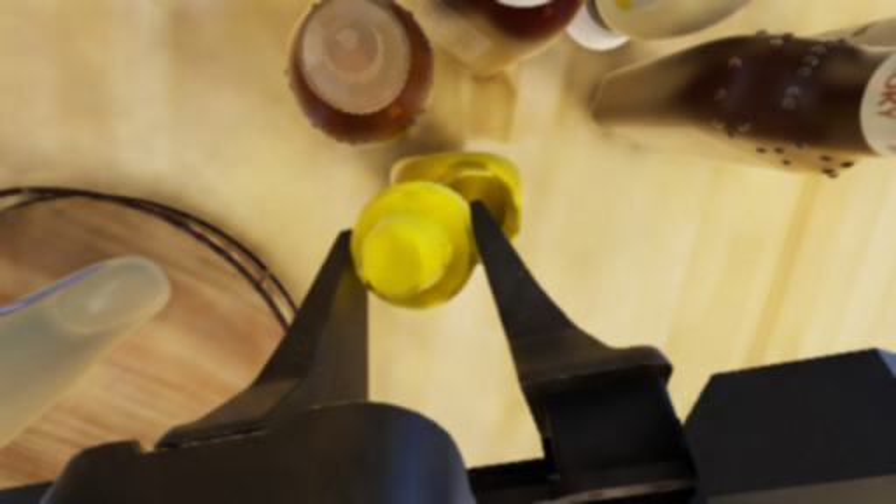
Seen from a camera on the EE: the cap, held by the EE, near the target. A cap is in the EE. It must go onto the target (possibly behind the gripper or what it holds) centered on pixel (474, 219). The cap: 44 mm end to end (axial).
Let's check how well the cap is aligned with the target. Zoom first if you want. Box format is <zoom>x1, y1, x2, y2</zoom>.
<zoom>240, 50, 540, 350</zoom>
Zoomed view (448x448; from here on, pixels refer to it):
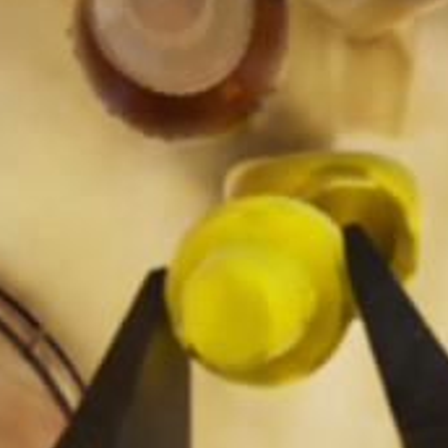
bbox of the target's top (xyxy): [278, 179, 419, 320]
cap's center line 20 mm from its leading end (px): x=254, y=297
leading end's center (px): x=271, y=284
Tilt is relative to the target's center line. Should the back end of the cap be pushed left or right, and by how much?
Right, 14°
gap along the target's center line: 7 mm
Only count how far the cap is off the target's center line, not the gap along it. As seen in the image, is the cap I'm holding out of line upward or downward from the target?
downward
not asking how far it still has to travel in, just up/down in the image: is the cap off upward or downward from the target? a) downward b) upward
a
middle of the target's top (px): x=349, y=252
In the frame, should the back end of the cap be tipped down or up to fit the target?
down
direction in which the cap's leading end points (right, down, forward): [0.12, -0.16, 0.98]
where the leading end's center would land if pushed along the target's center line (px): x=269, y=278
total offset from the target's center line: 21 mm
